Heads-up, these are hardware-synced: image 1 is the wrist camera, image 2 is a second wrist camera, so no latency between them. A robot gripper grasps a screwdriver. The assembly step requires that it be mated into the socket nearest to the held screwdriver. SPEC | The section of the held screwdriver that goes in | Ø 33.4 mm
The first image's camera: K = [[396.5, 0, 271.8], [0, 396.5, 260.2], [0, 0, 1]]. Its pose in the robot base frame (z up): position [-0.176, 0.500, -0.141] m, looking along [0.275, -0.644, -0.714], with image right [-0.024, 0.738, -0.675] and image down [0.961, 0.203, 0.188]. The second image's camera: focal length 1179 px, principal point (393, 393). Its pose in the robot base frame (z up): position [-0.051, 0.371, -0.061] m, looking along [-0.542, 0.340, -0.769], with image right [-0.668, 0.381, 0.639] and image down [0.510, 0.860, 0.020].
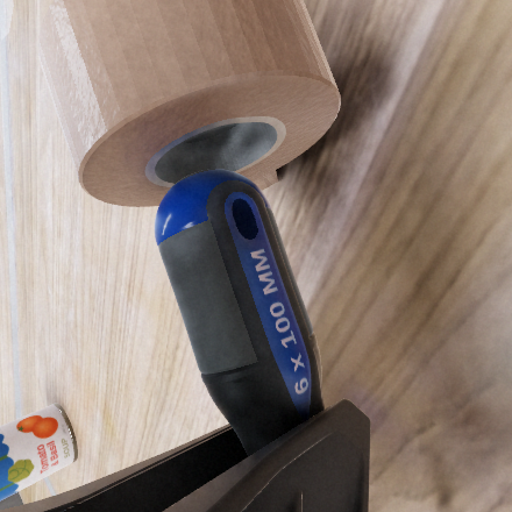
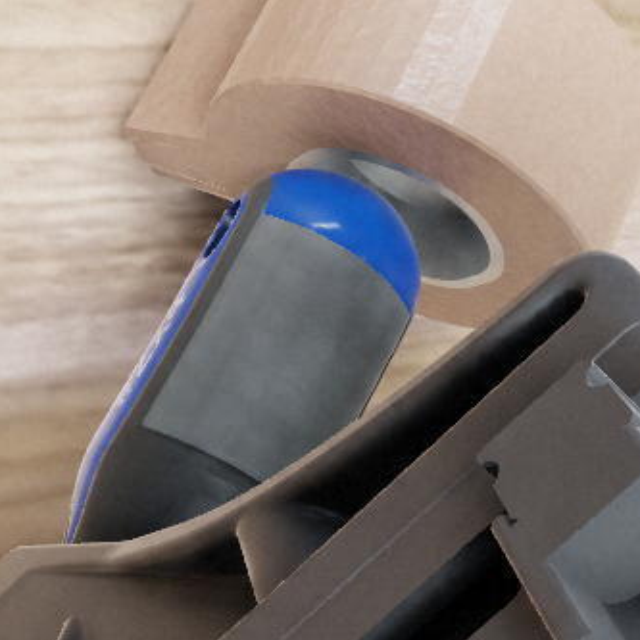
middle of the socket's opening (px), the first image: (218, 156)
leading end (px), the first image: (198, 177)
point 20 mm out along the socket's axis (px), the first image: (242, 224)
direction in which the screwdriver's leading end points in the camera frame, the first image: [-0.33, -0.94, 0.05]
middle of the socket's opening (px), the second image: (394, 222)
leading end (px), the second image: (356, 196)
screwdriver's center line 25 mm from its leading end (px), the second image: (287, 324)
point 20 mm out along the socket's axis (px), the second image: (345, 323)
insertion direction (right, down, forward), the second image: [0.40, -0.87, 0.31]
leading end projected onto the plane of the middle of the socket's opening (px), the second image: (360, 188)
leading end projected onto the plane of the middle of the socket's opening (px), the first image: (196, 171)
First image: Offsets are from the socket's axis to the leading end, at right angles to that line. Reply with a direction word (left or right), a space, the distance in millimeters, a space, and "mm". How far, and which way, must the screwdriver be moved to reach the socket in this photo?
right 7 mm
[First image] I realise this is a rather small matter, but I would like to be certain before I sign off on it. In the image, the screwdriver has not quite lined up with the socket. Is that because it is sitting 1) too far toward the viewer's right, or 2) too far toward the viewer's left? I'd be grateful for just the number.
2
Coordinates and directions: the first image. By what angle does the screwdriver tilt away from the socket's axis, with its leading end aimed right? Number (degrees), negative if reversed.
1
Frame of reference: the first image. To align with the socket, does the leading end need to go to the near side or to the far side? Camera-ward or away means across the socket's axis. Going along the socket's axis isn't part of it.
near side
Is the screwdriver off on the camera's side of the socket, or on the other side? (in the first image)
the other side
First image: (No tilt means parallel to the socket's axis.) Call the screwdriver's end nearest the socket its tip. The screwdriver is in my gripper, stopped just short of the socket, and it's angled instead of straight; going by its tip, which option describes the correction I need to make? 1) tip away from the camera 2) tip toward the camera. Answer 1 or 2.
1
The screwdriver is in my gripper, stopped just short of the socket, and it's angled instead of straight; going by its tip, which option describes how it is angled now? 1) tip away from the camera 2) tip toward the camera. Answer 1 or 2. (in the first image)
2
